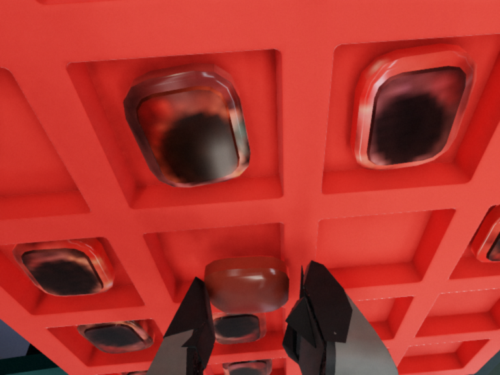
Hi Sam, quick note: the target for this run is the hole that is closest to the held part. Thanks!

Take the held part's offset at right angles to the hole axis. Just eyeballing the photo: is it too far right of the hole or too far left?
It's too far right.
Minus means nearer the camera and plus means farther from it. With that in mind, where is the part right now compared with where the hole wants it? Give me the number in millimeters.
+2.6 mm
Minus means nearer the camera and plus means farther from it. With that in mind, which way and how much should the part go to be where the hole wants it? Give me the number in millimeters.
-2.6 mm
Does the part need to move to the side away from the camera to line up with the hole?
No
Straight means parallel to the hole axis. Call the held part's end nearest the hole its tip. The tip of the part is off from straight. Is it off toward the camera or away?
toward
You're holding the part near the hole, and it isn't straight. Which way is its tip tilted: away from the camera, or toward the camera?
toward
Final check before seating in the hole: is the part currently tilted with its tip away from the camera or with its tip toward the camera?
It is tilted with its tip 6° toward the camera.
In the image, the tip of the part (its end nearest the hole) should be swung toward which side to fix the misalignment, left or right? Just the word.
left
